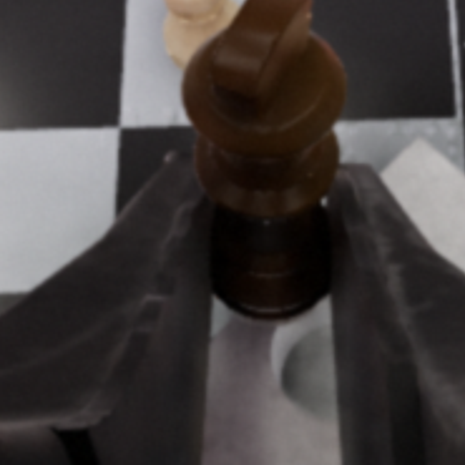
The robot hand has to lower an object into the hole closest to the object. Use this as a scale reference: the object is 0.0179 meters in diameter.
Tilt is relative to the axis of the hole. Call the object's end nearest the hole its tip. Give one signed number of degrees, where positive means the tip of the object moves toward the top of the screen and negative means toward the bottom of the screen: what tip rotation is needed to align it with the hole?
9
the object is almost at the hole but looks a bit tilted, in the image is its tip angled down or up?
its tip is angled down.
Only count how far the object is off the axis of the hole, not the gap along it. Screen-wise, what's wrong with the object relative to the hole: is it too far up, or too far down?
It's too far up on the screen.
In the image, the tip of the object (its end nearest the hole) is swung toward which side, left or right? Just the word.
left
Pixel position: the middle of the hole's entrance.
(337, 352)
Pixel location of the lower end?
(271, 269)
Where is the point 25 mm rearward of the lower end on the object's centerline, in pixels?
(267, 177)
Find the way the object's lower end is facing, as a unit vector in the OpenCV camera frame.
[-0.01, 0.51, 0.86]
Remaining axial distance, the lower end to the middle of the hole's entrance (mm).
Unclear when looking along the axis: roughly 8 to 25 mm. A look from the side would settle it.
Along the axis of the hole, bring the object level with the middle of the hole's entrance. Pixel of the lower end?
(279, 301)
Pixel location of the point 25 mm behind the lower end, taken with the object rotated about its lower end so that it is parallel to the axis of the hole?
(256, 207)
